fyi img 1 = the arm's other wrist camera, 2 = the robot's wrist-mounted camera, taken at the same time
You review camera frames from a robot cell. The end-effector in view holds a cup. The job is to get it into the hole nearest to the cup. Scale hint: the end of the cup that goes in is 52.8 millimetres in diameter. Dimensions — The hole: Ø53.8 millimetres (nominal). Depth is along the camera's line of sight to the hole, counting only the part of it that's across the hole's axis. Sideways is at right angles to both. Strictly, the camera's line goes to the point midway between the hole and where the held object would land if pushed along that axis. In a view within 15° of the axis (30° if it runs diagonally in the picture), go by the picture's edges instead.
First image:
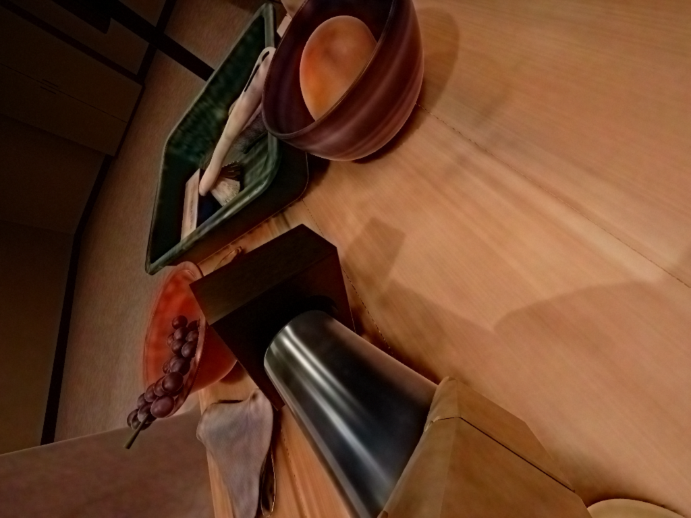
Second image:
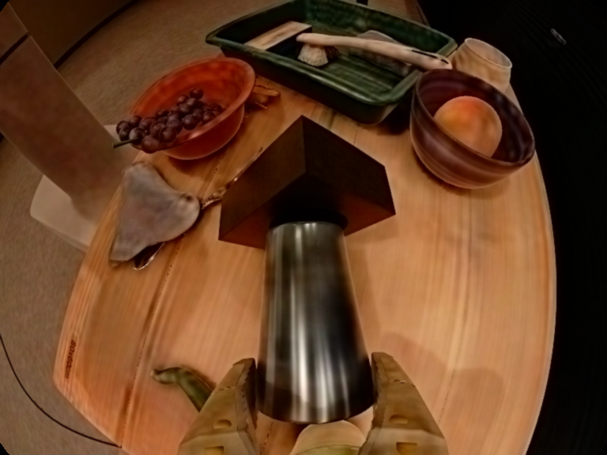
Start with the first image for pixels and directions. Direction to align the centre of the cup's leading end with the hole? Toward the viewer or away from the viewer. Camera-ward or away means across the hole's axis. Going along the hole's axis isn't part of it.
away

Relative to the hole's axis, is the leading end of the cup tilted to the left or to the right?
left

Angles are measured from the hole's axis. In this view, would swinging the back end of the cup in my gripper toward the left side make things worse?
No

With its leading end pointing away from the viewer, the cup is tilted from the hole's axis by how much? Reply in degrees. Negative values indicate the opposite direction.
-6
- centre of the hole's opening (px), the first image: x=305, y=330
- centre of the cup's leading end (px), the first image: x=297, y=341
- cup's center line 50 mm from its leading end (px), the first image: x=355, y=402
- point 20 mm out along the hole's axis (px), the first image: x=322, y=350
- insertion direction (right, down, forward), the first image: [-0.62, -0.44, 0.65]
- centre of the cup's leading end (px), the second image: x=304, y=230
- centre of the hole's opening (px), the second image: x=308, y=226
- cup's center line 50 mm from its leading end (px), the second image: x=309, y=310
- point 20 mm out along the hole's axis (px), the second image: x=310, y=254
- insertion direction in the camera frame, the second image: [-0.05, -0.92, 0.40]
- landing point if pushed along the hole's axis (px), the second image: x=304, y=220
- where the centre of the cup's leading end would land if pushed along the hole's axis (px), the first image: x=291, y=333

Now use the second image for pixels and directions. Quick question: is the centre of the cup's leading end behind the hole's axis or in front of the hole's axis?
in front

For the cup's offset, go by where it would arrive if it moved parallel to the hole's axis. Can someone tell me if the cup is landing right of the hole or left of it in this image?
It's landing left of it.

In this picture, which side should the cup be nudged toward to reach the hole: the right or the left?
It should be nudged toward the right.
